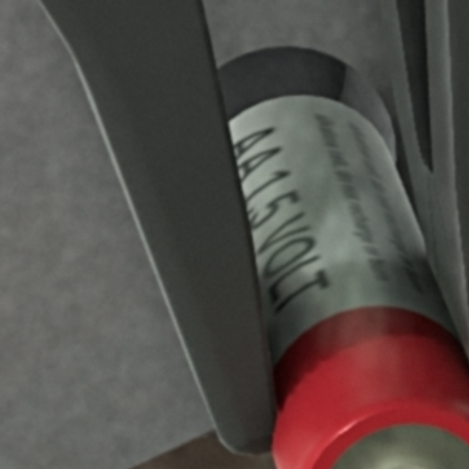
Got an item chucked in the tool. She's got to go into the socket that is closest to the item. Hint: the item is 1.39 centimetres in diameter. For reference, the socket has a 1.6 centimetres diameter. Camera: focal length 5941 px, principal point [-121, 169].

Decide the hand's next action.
Tilt the item's tail end 2.2° left and 10.6° up in the image, pivoting on its leading end. Then guide it straight in.

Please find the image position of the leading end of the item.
[293, 183]

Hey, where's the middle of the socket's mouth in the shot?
[283, 156]

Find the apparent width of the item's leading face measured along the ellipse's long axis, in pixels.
201 px

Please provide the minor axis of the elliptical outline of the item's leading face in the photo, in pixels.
180 px

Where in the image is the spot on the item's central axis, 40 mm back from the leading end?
[383, 439]

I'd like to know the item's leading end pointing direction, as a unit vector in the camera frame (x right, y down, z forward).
[-0.08, -0.40, 0.91]

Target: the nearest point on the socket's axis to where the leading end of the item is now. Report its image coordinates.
[297, 186]

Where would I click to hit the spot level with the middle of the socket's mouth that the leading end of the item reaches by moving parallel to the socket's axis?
[279, 154]
